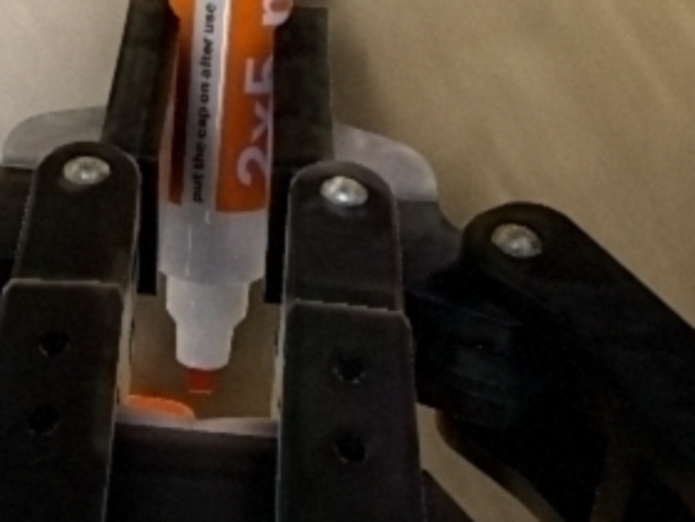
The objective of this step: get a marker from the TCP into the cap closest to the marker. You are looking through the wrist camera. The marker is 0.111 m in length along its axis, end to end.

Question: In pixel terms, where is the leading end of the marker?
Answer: [199, 397]

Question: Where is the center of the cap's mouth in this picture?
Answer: [142, 408]

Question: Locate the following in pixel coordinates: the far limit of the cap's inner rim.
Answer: [143, 397]

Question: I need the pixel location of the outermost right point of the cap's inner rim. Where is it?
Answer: [187, 412]

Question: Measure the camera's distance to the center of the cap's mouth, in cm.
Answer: 21.9 cm

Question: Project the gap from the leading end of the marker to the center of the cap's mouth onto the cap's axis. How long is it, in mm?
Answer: 2.7 mm

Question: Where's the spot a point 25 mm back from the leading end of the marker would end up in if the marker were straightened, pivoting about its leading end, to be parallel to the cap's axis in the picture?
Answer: [212, 215]

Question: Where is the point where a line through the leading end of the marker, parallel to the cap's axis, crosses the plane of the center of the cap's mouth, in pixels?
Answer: [197, 417]

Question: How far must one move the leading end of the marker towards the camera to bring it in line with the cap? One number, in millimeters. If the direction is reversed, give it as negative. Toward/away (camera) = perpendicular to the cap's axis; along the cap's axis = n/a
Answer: -2.4

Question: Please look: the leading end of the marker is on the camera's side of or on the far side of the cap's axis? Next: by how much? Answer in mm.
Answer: 2.4 mm to the camera's side

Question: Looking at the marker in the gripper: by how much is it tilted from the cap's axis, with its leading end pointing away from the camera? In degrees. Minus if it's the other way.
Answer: +12

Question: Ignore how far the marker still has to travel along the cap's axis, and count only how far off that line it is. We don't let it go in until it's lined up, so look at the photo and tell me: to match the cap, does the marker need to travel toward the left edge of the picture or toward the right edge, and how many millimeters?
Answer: Toward the left edge, 8.0 mm

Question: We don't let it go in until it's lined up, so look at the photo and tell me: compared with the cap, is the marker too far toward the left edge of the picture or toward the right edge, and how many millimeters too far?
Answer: Toward the right edge, 8.0 mm
